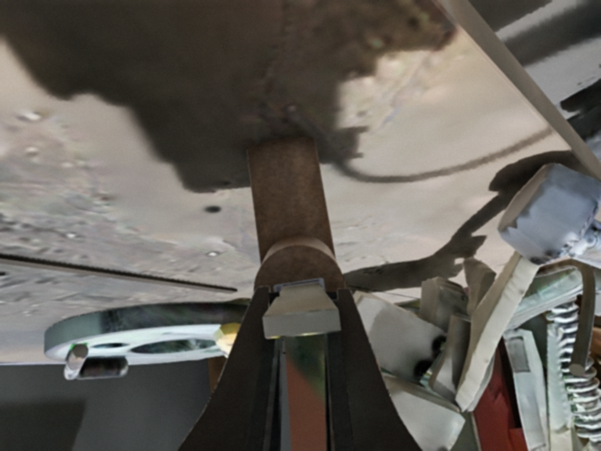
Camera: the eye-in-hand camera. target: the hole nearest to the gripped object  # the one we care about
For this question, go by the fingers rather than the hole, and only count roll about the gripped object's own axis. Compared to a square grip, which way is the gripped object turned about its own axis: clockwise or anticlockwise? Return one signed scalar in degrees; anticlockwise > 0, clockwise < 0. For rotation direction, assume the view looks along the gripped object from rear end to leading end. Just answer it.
+7
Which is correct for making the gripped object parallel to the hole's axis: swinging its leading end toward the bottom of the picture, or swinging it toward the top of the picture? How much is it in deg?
Up, 6°
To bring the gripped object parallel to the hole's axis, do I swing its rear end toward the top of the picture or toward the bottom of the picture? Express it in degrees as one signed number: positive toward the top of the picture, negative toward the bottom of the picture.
-6
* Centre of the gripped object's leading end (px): (301, 292)
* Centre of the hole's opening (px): (299, 291)
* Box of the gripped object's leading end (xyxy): [281, 282, 321, 302]
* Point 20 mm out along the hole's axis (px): (299, 309)
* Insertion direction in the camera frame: [0.00, -0.07, 1.00]
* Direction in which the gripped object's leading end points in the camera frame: [0.00, 0.03, 1.00]
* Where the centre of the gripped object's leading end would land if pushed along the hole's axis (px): (301, 290)
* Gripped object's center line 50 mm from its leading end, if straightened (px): (302, 353)
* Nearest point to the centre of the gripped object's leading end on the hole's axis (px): (299, 293)
